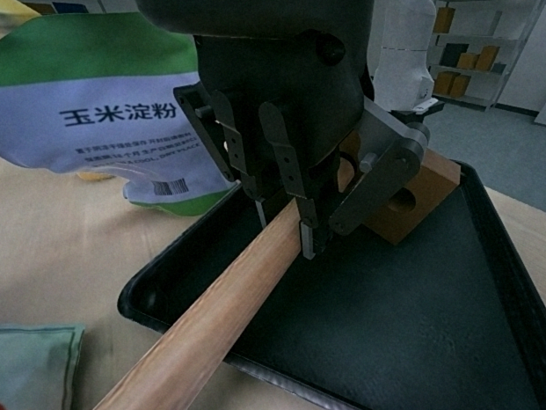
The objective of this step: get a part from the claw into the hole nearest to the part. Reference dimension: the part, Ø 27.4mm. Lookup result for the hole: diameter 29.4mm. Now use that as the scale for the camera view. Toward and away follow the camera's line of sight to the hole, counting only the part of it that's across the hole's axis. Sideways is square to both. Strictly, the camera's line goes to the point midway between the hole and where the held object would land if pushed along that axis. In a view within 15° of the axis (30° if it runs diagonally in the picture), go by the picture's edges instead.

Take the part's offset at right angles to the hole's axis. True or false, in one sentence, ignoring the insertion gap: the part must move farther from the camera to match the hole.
False, it must not move farther from the camera.

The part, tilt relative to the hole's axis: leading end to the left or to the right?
left

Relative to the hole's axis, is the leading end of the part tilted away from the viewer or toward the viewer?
toward

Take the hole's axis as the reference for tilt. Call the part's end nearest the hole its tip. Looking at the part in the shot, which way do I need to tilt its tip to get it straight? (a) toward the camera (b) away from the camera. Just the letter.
b

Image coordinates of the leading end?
x=341, y=168

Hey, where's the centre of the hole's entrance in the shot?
x=342, y=165

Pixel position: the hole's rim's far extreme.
x=335, y=173

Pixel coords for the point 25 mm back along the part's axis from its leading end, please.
x=328, y=184

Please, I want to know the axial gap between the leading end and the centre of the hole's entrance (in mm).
1.5

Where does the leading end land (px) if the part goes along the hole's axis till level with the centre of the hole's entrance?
x=342, y=167

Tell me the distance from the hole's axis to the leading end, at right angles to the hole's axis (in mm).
2.9
